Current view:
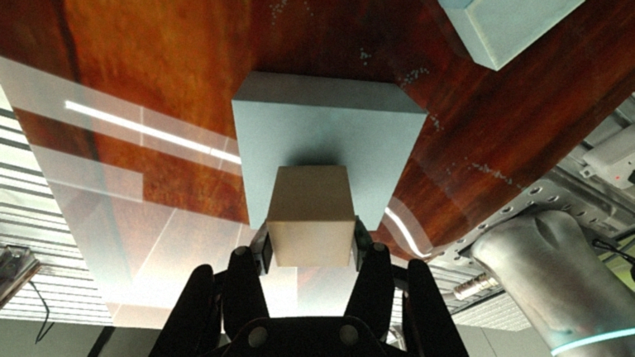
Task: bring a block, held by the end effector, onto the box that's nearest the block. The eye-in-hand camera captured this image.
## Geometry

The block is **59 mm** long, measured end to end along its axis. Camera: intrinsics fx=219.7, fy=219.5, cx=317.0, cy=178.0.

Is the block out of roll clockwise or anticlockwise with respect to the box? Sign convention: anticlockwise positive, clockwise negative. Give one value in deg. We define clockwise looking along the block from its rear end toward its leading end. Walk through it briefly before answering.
Across its leading end, its midline runs from [281, 190] to [344, 189]
Matched to the box, that would run from [281, 188] to [343, 192]
So it's rolled about 6° anticlockwise
So: 6
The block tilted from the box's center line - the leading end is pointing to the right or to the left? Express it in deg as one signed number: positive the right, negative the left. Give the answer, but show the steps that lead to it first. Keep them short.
Leading end at [312, 190]
50 mm back along its center line: [312, 236]
If it were straight, that would be at [316, 236]
The difference has a component of 4.2 px to the left
At about 1.37 px/mm, that's 4.2 / 1.37 = 3.1 mm
Its rear end leans asin(3.1 / 50) = 4° that way, so its leading end points to the right
So: 4
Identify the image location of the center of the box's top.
[323, 182]
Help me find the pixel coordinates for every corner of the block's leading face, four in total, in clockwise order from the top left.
[278, 165], [346, 164], [342, 211], [285, 211]
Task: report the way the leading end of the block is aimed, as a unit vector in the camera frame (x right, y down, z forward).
[0.00, -0.63, 0.78]
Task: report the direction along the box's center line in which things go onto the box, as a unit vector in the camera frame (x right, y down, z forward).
[-0.06, -0.64, 0.76]
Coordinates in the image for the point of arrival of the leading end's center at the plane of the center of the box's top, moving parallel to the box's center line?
[312, 184]
